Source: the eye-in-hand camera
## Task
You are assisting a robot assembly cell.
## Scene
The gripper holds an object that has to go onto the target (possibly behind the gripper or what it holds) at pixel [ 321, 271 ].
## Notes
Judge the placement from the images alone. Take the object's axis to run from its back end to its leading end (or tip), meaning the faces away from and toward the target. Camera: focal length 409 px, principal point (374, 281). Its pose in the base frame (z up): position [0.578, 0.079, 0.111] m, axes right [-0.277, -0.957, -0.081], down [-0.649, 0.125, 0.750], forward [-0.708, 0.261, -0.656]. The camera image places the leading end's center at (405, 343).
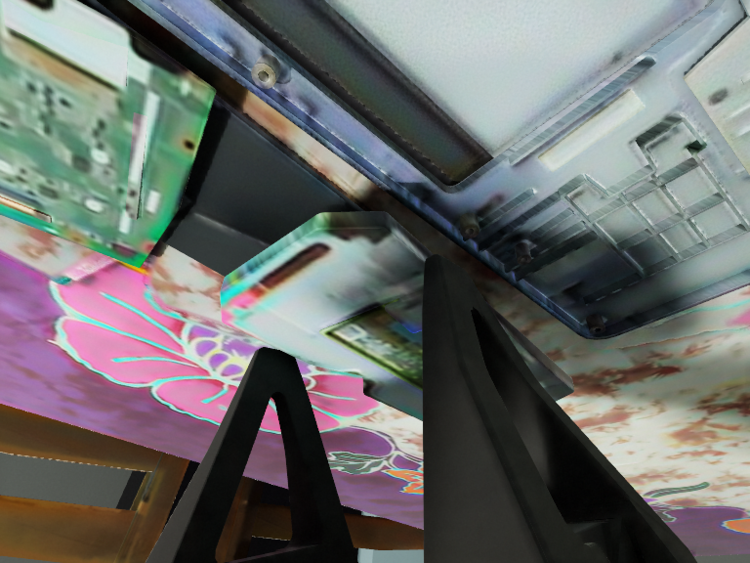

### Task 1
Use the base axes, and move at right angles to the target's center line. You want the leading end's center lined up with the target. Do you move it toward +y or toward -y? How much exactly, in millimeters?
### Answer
33 mm +y
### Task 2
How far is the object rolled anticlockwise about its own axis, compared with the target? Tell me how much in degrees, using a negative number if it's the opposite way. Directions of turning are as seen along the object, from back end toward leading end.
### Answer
-4
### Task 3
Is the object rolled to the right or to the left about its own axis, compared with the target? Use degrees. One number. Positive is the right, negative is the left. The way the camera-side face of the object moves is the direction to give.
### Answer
4
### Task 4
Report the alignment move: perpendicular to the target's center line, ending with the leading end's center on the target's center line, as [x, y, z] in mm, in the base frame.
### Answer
[7.6, 33.2, 0.0]
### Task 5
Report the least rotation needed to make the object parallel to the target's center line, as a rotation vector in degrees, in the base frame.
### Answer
[1, 2, 0]
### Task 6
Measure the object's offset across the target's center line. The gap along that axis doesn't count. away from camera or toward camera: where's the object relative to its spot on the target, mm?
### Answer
toward camera, 6 mm
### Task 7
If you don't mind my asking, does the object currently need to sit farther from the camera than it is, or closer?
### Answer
farther
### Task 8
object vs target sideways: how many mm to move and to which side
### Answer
34 mm, left
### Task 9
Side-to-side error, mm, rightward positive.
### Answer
34 mm
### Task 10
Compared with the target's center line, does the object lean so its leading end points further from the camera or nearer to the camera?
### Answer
Nearer
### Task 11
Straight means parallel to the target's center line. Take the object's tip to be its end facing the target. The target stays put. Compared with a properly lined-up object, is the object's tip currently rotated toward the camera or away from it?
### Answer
The tip is rotated 2° toward the camera.
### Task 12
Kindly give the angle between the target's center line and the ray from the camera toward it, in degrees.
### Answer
49
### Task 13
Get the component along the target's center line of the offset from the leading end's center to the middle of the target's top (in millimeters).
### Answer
32
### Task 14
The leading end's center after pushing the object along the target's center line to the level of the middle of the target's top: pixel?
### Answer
(408, 273)
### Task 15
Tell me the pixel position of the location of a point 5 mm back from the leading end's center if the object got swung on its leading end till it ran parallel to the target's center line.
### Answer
(405, 356)
